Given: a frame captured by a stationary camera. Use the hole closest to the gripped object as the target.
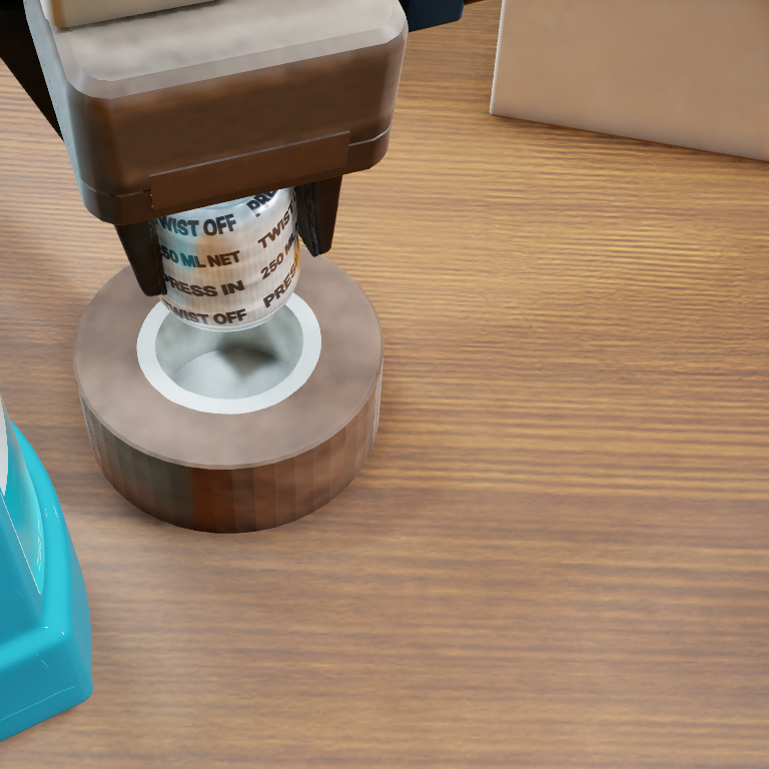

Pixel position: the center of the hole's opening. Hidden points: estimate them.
(229, 341)
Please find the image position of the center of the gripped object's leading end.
(227, 277)
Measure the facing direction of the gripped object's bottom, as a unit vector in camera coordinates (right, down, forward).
[-0.04, 0.53, 0.84]
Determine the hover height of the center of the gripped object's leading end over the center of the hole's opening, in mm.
15 mm
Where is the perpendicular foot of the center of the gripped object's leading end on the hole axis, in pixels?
(226, 296)
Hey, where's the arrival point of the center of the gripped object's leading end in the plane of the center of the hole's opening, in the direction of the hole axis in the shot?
(230, 322)
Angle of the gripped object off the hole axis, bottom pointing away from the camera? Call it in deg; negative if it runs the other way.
+6
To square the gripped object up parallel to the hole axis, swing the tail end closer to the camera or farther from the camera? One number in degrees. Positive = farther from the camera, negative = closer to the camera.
+6
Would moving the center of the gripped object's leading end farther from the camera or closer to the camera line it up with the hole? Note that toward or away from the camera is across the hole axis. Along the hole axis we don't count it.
closer
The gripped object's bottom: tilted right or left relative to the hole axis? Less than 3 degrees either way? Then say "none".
none
